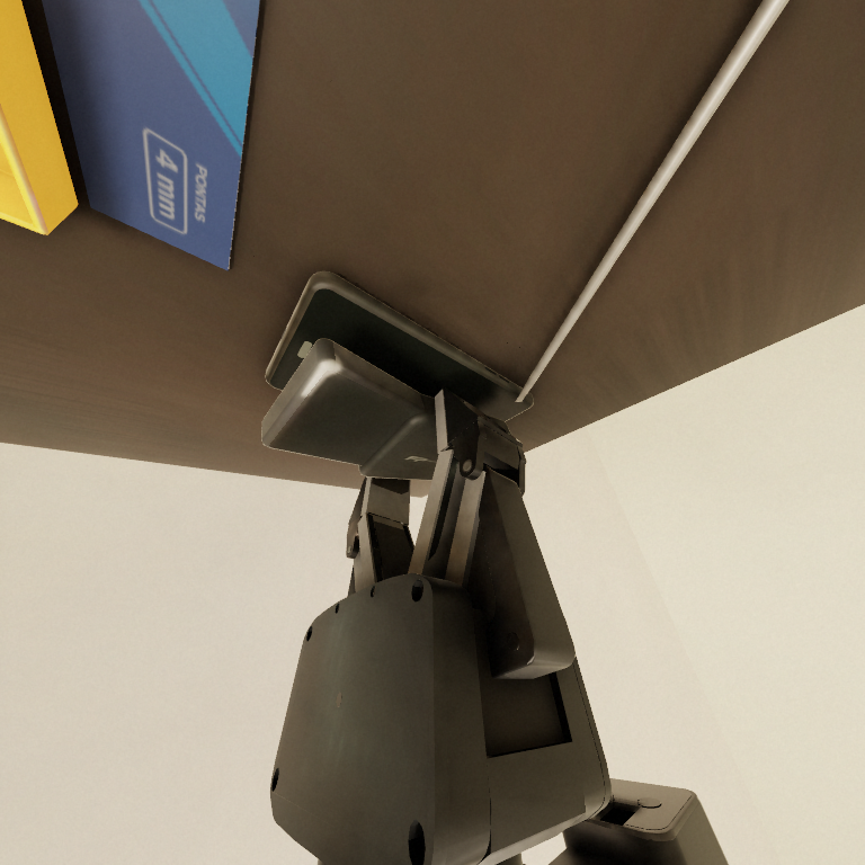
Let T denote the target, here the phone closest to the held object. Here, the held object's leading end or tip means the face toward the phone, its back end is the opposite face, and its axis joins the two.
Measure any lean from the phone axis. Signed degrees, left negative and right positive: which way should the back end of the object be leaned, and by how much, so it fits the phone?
-10°
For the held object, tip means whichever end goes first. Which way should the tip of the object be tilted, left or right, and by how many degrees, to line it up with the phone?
Right, 10 degrees
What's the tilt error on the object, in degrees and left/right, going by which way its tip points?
10° left
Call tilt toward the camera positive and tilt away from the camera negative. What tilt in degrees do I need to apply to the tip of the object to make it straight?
+3°
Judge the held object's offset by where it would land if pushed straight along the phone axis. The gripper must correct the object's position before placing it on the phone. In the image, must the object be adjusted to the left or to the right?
To the right
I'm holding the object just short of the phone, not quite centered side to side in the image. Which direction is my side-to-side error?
Leftward.
